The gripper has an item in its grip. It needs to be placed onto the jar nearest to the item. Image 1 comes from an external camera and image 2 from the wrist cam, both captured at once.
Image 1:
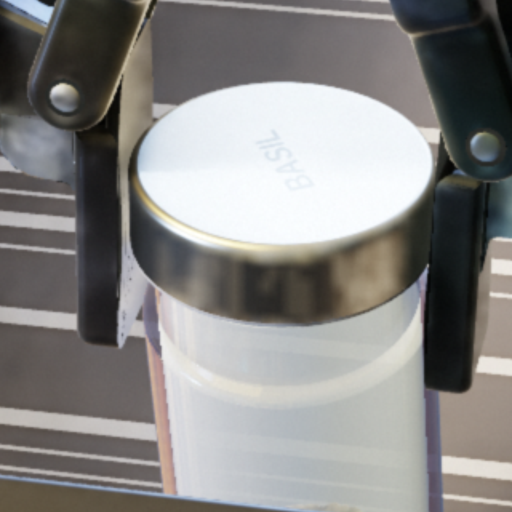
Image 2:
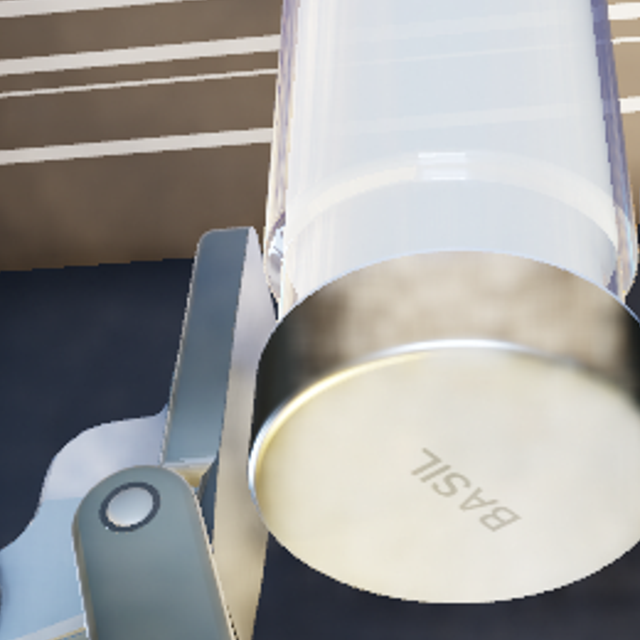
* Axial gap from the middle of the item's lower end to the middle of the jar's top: 12.7 mm
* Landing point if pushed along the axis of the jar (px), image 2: (454, 290)
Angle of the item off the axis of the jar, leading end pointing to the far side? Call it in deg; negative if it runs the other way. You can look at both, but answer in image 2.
9.4
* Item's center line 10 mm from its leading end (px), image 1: (282, 182)
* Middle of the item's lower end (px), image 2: (456, 385)
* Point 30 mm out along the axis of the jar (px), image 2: (456, 525)
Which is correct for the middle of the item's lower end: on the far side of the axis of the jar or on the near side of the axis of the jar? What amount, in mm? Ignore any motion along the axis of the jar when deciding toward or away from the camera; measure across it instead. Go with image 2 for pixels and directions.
Far side, 1.8 mm
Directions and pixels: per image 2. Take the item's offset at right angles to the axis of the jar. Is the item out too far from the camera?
Yes
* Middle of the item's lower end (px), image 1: (282, 239)
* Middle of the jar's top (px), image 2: (450, 281)
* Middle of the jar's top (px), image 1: (287, 291)
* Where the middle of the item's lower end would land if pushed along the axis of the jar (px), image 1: (286, 300)
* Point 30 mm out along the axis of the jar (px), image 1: (276, 143)
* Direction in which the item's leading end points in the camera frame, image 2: [0.01, -0.63, 0.78]
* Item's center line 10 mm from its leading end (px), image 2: (459, 459)
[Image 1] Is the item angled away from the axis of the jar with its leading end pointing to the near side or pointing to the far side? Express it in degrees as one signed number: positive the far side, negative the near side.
-8.7
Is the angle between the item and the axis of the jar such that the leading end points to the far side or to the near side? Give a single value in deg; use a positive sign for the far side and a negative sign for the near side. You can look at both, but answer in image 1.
-8.7
